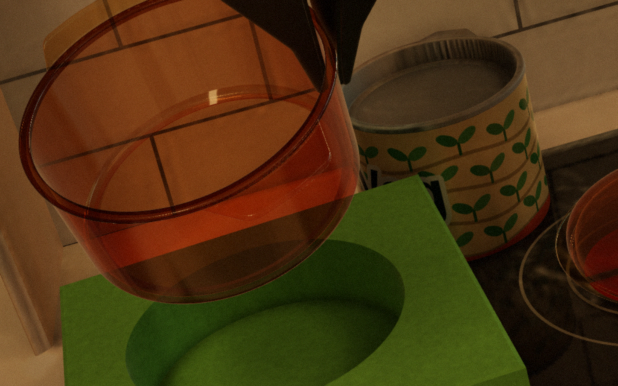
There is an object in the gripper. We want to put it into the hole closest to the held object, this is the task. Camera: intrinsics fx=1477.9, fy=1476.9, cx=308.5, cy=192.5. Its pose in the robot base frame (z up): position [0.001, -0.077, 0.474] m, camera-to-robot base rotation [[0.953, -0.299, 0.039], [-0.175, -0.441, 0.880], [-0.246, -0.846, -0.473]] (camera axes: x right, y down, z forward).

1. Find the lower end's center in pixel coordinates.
(221,193)
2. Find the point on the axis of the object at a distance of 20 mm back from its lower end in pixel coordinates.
(197,143)
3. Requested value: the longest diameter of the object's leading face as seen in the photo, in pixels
287 px
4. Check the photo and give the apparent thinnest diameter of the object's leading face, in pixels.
195 px
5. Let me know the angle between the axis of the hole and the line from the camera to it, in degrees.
57.6°
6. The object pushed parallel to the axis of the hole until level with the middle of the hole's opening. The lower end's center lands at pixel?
(262,319)
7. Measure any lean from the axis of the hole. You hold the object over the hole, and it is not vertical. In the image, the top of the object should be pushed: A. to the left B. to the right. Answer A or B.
B
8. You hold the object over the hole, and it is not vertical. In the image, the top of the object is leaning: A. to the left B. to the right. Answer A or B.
A
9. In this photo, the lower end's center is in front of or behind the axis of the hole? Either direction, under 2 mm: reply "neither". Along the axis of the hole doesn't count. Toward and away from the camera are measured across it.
neither
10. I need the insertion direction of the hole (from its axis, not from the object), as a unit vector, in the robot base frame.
[0.00, 0.00, -1.00]
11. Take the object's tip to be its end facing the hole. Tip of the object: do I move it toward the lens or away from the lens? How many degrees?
Toward the lens, 15.8°
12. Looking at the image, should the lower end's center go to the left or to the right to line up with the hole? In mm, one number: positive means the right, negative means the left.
0.4
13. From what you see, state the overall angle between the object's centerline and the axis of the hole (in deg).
16.6°
